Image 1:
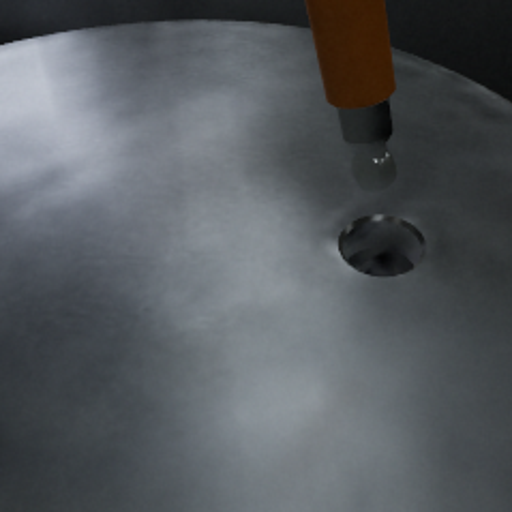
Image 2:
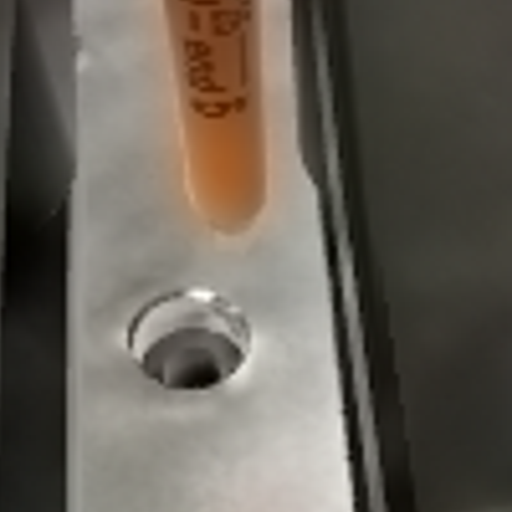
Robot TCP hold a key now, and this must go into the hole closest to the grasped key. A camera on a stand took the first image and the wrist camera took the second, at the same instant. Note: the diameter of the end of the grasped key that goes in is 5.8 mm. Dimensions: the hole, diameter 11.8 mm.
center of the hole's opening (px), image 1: (382, 244)
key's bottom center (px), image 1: (376, 184)
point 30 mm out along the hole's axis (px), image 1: (399, 49)
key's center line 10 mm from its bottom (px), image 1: (363, 106)
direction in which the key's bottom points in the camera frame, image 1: [0.17, 0.76, 0.62]
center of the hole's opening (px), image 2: (188, 338)
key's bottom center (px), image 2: (232, 235)
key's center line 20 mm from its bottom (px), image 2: (224, 150)
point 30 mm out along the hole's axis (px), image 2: (168, 161)
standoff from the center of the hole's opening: 15.7 mm
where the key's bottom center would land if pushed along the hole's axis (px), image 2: (239, 322)
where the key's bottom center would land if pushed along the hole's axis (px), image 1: (370, 271)
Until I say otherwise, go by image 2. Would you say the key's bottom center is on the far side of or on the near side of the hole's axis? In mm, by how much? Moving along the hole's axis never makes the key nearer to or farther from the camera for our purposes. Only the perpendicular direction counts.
far side, 1.5 mm
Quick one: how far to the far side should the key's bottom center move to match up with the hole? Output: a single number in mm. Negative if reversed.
-1.5
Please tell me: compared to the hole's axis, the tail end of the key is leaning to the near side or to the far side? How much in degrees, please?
near side, 14 degrees
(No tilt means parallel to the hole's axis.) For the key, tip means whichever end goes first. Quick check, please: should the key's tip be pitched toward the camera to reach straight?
Yes
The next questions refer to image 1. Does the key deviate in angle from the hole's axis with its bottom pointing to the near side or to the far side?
near side
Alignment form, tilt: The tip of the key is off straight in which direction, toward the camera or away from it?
The tip is off straight by 8° toward the camera.
